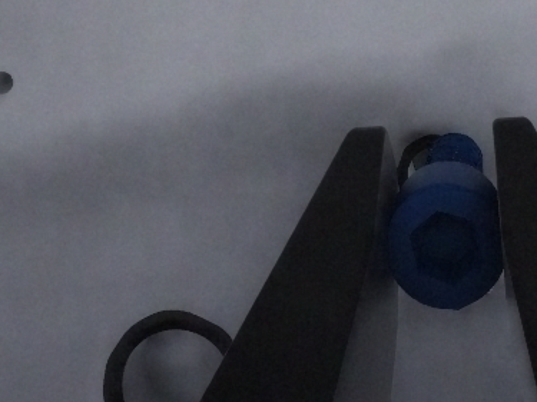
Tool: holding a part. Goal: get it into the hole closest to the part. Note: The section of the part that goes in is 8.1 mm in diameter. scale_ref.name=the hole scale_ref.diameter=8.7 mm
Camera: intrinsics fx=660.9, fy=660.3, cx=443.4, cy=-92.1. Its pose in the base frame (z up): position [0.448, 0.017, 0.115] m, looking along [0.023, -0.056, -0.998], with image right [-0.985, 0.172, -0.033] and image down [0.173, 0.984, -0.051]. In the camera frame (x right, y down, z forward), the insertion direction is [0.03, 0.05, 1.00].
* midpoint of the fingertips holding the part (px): (438, 147)
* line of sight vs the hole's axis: 19°
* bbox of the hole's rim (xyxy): [407, 147, 465, 206]
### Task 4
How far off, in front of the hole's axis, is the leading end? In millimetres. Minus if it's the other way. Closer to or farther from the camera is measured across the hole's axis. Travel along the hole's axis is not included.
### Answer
3.5
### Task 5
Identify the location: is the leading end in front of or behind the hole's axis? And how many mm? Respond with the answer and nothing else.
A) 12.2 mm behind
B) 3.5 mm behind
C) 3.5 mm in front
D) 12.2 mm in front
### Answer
C
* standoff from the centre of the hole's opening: 2.5 mm
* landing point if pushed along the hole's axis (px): (454, 154)
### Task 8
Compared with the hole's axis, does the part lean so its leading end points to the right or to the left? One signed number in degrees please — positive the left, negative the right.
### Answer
-1
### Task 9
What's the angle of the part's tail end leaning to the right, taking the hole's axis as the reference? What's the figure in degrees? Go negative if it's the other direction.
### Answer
-1
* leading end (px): (454, 160)
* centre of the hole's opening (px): (436, 176)
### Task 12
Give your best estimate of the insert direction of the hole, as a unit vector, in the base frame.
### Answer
[0.00, 0.00, -1.00]
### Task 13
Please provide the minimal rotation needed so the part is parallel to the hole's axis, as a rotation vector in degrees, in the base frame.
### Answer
[-1, -1, 0]
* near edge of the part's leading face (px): (457, 131)
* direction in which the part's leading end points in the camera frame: [0.05, 0.06, 1.00]
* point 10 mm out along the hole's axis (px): (433, 203)
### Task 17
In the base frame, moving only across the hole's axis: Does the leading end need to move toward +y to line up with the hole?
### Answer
yes
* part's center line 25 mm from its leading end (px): (446, 234)
